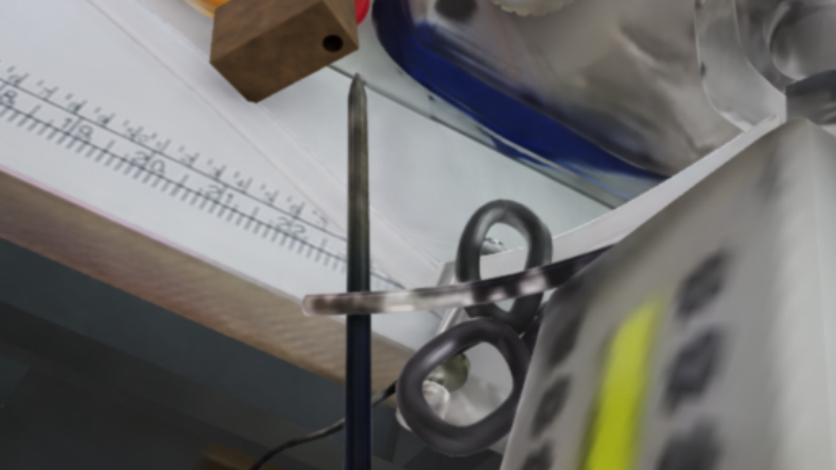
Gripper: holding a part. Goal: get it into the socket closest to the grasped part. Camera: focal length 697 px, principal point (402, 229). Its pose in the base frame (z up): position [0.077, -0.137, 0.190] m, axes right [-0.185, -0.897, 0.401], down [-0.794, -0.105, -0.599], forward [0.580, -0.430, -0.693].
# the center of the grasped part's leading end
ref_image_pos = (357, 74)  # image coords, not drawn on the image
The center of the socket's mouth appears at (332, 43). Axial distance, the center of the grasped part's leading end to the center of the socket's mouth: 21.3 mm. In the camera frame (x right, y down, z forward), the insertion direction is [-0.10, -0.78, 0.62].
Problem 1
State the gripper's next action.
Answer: Swing the part's rear end 4 deg right and 2 deg to the near side, pivoting on its leading end. Move the part 7.6 mm left and 2.7 mm to the far side. Then guide it straight in.
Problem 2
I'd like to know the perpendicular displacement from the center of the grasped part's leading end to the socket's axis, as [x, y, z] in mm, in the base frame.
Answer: [0.5, 5.8, -5.6]
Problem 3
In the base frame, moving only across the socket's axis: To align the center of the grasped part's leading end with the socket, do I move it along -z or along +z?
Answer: -z
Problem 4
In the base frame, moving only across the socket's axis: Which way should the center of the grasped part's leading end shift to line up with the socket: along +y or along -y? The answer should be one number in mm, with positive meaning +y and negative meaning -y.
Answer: 5.8
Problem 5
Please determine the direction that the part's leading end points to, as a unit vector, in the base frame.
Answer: [0.99, -0.14, 0.07]
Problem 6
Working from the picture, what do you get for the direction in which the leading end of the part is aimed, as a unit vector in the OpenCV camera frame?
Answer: [-0.03, -0.81, 0.59]
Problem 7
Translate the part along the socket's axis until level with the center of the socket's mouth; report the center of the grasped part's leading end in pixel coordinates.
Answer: (353, 35)
